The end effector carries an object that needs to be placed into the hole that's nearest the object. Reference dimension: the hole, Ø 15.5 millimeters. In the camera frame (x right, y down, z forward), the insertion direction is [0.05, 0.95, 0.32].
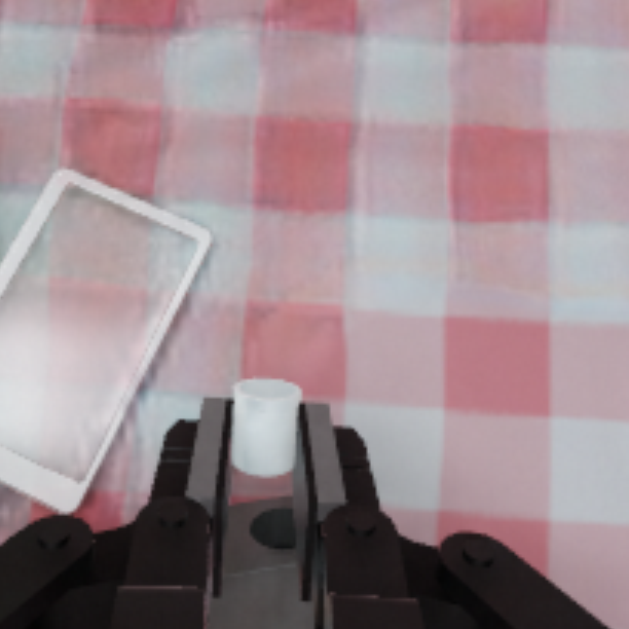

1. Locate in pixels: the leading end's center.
(263,464)
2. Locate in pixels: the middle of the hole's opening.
(283,527)
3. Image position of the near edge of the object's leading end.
(264,478)
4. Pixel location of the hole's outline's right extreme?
(317,526)
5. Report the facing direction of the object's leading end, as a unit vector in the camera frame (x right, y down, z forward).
[-0.05, 0.98, 0.19]
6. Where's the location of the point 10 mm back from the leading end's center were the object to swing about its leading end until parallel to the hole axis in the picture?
(261,424)
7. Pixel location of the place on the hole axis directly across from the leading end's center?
(280,457)
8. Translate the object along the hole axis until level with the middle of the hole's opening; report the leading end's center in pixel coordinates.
(266,534)
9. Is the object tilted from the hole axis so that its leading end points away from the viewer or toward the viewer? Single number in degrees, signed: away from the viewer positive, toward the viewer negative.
-8
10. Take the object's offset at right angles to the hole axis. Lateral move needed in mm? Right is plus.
3.9 mm
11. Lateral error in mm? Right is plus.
-3.9 mm
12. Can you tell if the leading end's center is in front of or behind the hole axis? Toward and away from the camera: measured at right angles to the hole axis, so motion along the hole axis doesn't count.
in front
